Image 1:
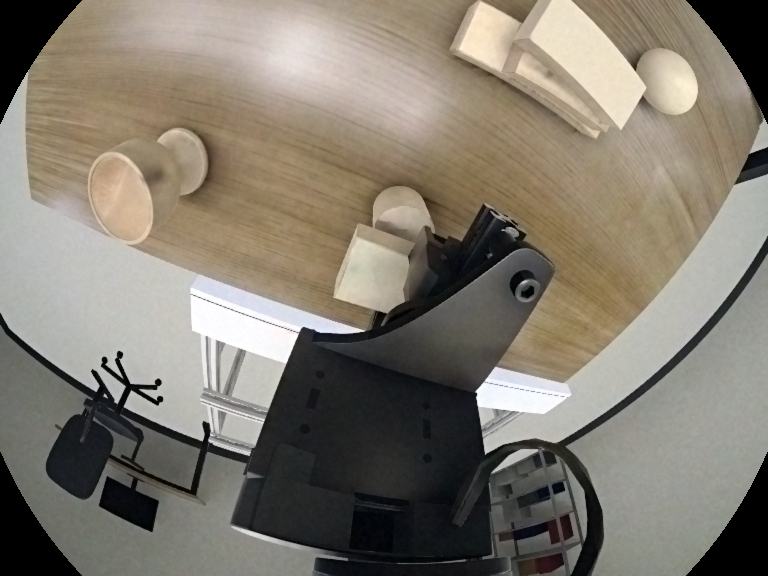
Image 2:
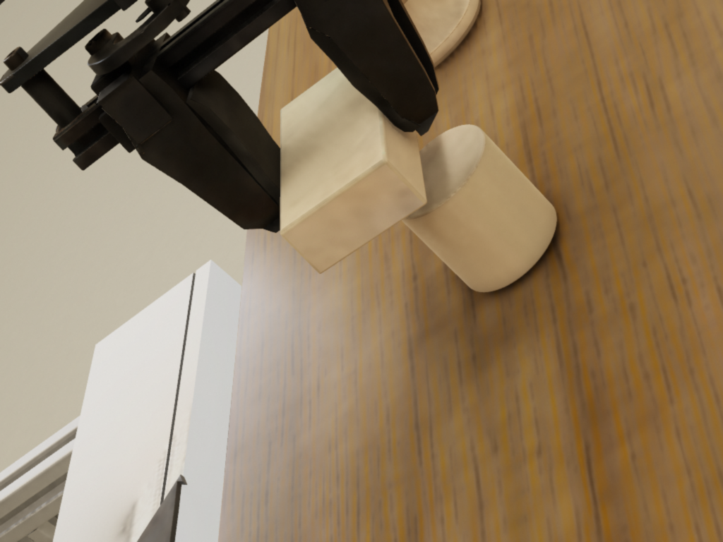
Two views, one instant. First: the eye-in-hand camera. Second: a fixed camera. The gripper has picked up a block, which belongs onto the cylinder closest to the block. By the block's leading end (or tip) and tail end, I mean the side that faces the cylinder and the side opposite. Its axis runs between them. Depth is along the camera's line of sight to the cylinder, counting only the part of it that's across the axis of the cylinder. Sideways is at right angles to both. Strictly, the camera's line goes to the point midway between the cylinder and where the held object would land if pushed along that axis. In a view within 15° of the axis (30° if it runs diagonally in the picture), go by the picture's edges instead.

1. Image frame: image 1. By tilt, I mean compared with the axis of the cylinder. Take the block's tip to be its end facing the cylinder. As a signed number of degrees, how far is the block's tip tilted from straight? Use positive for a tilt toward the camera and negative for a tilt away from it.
-3°
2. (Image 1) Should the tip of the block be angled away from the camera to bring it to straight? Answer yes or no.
no
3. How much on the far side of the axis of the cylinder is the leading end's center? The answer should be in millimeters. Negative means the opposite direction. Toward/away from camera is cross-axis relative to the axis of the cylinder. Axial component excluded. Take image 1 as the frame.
12.5
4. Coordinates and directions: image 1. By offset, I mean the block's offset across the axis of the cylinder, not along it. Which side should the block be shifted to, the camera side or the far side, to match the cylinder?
The camera side, 12.5 mm.
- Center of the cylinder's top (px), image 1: [404, 234]
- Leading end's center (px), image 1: [410, 273]
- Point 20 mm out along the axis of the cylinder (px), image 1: [408, 257]
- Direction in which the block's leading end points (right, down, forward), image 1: [-0.02, -0.59, 0.81]
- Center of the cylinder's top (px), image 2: [436, 170]
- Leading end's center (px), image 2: [366, 172]
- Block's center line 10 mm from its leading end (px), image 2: [340, 144]
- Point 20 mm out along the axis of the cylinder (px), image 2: [383, 116]
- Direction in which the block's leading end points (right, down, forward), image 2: [0.62, 0.64, 0.45]
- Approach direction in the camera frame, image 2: [0.65, 0.60, 0.46]
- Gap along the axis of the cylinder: 14.2 mm
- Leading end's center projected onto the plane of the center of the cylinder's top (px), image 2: [405, 210]
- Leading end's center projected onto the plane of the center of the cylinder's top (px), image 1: [407, 256]
